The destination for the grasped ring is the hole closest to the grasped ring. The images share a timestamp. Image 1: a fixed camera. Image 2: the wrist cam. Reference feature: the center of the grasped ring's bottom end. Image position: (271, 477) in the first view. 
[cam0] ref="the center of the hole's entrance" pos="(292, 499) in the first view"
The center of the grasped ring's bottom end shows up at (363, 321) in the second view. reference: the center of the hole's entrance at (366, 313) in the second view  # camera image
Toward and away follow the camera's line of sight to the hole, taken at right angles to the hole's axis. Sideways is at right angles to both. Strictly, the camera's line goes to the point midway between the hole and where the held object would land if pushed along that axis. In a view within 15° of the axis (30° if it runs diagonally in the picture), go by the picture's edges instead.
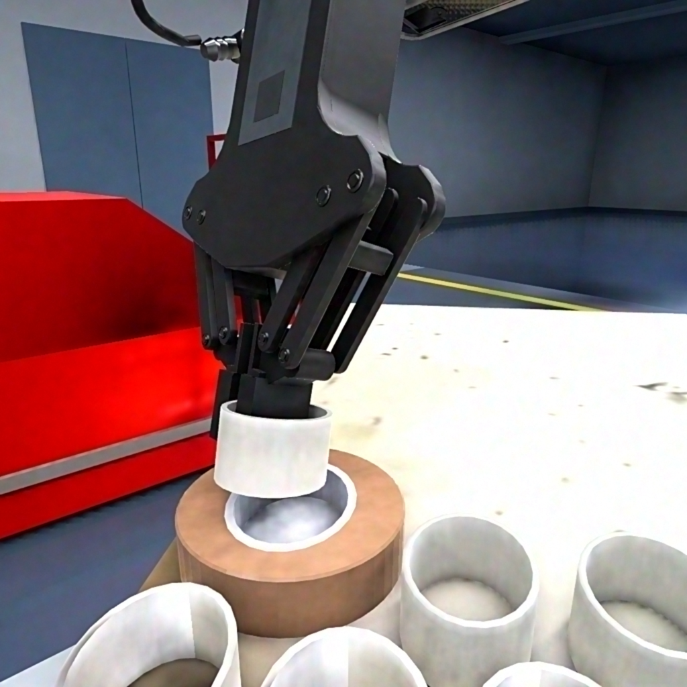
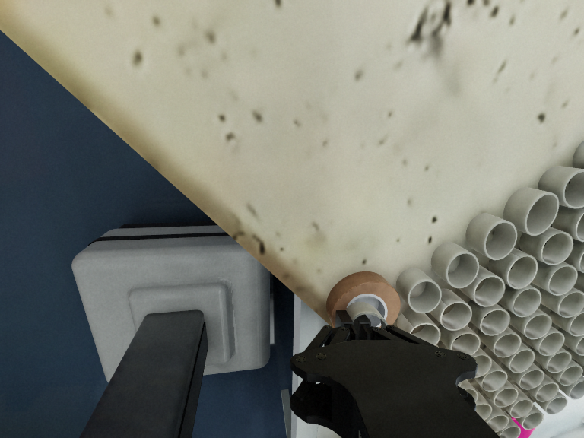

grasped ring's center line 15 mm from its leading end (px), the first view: (277, 419)
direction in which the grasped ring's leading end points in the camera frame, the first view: [-0.10, 0.99, 0.03]
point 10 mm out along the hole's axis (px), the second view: (372, 322)
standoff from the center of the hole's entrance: 5 mm
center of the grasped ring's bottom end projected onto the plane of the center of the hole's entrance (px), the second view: (360, 316)
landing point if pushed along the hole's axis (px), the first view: (272, 495)
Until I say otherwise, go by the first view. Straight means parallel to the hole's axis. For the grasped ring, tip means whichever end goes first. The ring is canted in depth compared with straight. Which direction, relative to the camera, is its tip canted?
Toward the camera
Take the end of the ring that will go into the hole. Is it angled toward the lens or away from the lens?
Toward the lens
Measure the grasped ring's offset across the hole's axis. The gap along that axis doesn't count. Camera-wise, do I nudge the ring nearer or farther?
nearer
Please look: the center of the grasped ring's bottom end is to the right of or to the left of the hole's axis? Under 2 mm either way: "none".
left
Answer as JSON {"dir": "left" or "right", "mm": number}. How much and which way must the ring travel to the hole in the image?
{"dir": "right", "mm": 5}
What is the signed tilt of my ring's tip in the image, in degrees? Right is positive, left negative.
-8°
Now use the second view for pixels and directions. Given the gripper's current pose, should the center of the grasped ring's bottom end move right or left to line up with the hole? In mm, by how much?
right, 6 mm
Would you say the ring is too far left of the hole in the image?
Yes
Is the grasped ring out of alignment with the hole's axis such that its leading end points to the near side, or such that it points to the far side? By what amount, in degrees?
far side, 17°
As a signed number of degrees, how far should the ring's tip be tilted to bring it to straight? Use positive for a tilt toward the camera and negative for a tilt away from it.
+17°
